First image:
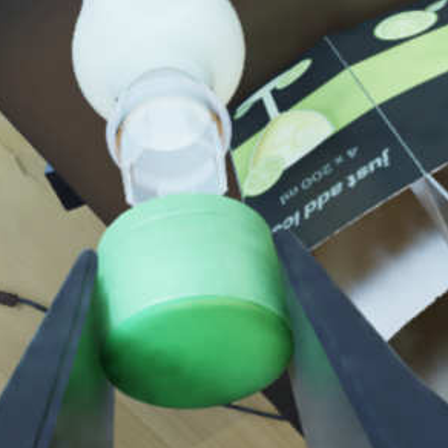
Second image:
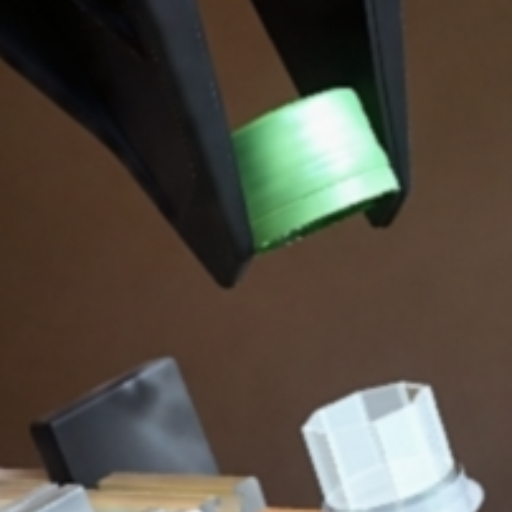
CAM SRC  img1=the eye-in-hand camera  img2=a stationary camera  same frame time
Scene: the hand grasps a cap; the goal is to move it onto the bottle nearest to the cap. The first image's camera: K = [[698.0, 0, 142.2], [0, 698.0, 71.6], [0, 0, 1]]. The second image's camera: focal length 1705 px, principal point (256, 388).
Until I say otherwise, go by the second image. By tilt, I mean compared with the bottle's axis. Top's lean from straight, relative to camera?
12° away from the camera.

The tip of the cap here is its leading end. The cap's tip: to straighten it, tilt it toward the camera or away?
Away, by 12°.

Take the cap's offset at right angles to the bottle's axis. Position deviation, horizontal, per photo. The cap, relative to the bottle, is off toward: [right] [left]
Right

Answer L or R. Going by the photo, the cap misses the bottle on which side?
R

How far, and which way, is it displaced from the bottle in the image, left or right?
2 mm right

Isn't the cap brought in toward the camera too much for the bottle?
Yes

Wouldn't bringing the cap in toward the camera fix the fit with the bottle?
No

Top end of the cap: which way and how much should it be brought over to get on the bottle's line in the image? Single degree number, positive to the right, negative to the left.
6°

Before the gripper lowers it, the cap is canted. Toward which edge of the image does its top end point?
Left
